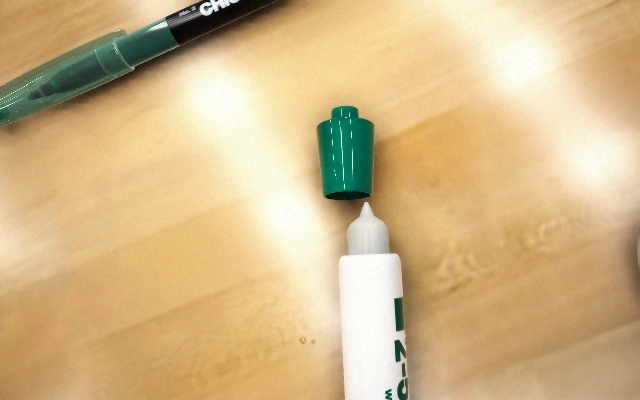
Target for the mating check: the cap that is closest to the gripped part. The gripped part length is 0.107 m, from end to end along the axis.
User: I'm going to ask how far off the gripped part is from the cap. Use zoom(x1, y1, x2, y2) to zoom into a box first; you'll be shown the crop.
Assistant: zoom(270, 160, 480, 370)
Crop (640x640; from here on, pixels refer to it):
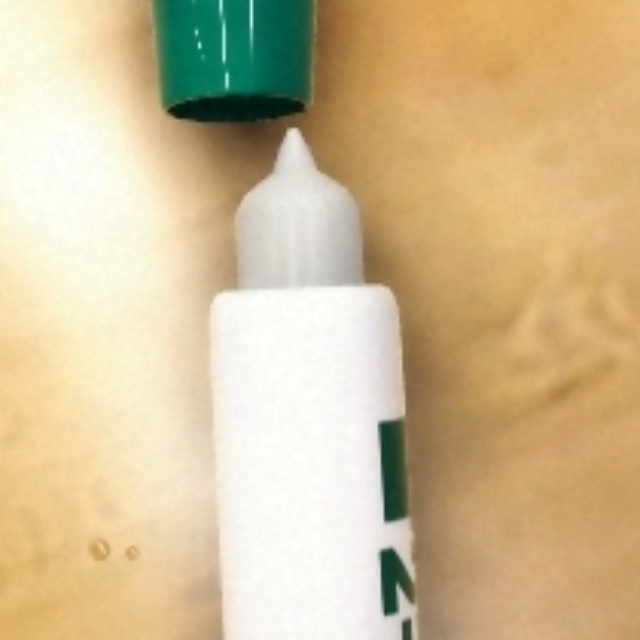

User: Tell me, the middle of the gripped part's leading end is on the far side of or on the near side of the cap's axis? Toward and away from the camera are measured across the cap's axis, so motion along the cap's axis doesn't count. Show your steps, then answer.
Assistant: Leading end at [292, 129], cap at [236, 109]
Gap along the axis ≈ 3.4 mm
Pushed straight in, it lands at [291, 94]
Its miss has a component of 12.1 px to the near side
Scale that way ≈ 2.03 px/mm
Offset = 12.1 / 2.03 = 6.0 mm
So: Near side

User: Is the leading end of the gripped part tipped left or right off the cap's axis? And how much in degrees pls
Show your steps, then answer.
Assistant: Leading end at [292, 129]
30 mm back along its center line: [311, 452]
If it were straight, that would be at [306, 453]
The difference has a component of 5.2 px right
At about 10.95 px/mm, that's 5.2 / 10.95 = 0.5 mm
Its tail end leans asin(0.5 / 30) = 1° that way, so its leading end points left
So: 1° left

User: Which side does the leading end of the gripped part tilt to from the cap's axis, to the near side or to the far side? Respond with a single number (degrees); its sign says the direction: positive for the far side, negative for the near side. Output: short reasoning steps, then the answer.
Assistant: If it were straight, the gripped part would be seen about 80° from end-on
It's seen about 83° from end-on
Its tail end leans 83 - 80 = 3° to the far side, so its leading end points to the near side
So: -3

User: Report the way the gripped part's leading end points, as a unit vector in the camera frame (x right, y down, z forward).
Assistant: [-0.04, -0.99, 0.13]

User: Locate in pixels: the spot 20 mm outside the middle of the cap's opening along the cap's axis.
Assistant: [243, 311]

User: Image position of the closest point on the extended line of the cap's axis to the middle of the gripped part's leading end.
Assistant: [237, 142]
